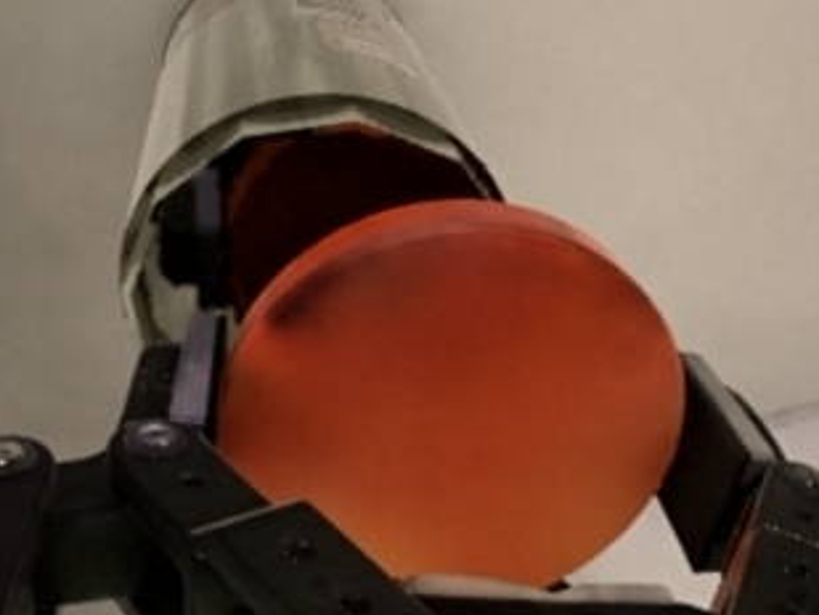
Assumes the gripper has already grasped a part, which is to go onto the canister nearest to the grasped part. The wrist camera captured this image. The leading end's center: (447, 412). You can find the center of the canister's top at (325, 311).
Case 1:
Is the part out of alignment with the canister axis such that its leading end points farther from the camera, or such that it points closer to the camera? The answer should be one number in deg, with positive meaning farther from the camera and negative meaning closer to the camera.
4

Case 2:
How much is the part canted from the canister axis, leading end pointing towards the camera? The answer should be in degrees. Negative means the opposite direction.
-4

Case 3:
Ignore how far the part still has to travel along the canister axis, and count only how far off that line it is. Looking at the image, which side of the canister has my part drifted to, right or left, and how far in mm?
Right, 16.6 mm

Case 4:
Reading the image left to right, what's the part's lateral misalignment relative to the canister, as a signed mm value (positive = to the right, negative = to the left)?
+16.6 mm

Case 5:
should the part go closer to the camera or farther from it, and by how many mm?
closer to the camera, 14.4 mm

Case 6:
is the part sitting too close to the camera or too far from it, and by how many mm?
too far from the camera, 14.4 mm

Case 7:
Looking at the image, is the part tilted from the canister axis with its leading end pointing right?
yes

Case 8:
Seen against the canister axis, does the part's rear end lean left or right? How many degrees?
left, 2°

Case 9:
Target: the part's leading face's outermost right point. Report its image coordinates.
(663, 366)

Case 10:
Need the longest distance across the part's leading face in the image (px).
449 px

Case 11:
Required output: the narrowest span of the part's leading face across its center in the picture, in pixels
368 px

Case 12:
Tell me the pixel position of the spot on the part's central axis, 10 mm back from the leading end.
(456, 448)

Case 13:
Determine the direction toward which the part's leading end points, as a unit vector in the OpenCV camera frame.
[0.05, -0.55, 0.84]

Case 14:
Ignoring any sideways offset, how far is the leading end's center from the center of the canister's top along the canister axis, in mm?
16.2 mm

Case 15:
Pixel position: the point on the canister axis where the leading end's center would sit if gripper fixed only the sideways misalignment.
(332, 365)

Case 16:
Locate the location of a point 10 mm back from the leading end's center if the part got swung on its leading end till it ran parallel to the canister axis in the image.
(458, 451)
